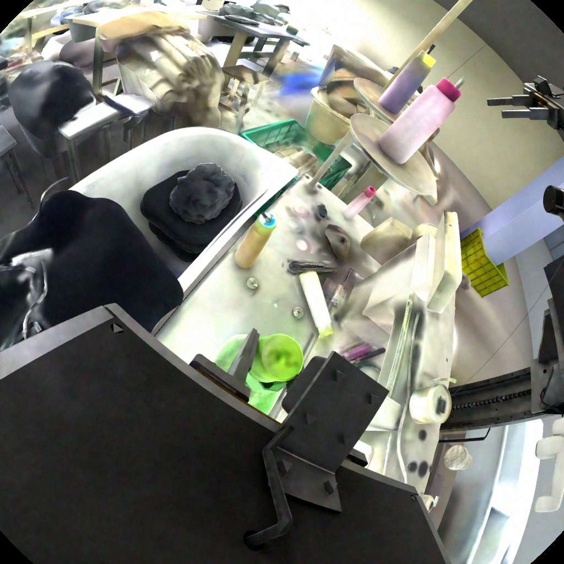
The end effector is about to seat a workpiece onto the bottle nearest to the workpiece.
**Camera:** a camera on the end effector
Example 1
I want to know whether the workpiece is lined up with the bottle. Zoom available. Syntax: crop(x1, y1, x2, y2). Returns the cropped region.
crop(200, 280, 300, 380)
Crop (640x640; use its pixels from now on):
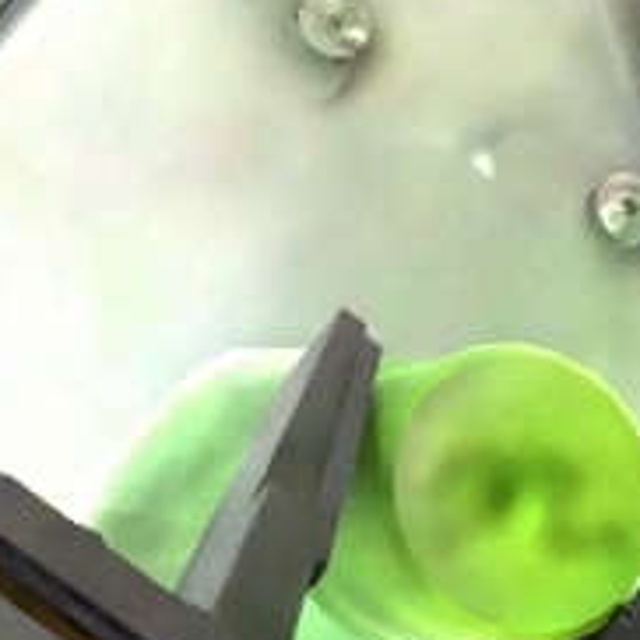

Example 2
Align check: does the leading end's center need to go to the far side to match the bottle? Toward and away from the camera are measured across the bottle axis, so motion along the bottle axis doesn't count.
Yes

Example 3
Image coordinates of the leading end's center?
(417, 509)

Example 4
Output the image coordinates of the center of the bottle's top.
(469, 598)

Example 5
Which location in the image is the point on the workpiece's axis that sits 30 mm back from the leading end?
(514, 474)

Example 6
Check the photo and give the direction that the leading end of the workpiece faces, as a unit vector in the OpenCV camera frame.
[-0.40, 0.39, 0.83]

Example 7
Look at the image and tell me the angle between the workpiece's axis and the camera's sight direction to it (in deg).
21.7 degrees

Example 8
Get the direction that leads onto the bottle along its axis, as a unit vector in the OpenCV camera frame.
[-0.41, 0.41, 0.81]

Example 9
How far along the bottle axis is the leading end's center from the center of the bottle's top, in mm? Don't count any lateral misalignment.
3.2 mm

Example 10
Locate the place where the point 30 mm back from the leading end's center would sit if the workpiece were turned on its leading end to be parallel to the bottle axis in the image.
(515, 467)

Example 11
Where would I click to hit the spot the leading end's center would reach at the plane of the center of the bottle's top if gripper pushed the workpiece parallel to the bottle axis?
(408, 512)
